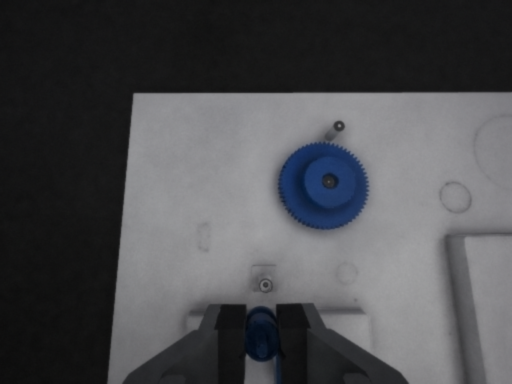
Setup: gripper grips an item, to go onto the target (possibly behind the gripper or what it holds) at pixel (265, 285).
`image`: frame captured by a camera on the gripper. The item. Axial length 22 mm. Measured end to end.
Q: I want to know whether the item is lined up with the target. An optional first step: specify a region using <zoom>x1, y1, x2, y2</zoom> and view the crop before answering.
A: <zoom>170, 220, 320, 370</zoom>
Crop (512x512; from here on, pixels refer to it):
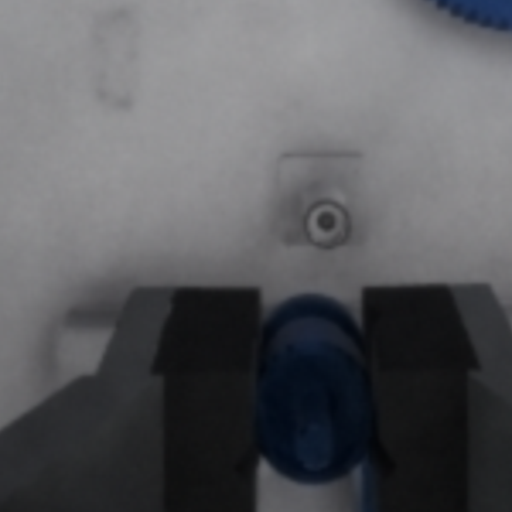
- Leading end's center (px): [310, 355]
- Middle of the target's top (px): [327, 224]
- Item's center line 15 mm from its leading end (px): [312, 411]
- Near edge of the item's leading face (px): [302, 291]
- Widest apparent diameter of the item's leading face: 128 px
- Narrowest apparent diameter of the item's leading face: 114 px
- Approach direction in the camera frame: [-0.01, 0.15, 0.99]
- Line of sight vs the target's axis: 17 deg
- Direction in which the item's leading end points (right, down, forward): [0.01, 0.24, 0.97]
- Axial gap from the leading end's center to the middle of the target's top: 35.5 mm
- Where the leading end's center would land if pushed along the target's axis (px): [303, 255]
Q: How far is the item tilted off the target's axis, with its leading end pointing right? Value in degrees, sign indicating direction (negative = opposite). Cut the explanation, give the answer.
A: 1
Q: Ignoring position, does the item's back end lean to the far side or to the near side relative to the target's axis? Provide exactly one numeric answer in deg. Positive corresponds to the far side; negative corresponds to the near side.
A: -6
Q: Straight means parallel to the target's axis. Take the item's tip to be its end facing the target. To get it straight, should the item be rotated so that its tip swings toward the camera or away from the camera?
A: Toward the camera
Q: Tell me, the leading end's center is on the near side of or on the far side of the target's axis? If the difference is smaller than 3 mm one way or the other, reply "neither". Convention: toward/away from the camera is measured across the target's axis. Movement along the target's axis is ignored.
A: Far side
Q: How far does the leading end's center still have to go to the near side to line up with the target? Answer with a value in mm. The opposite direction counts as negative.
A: 4.5
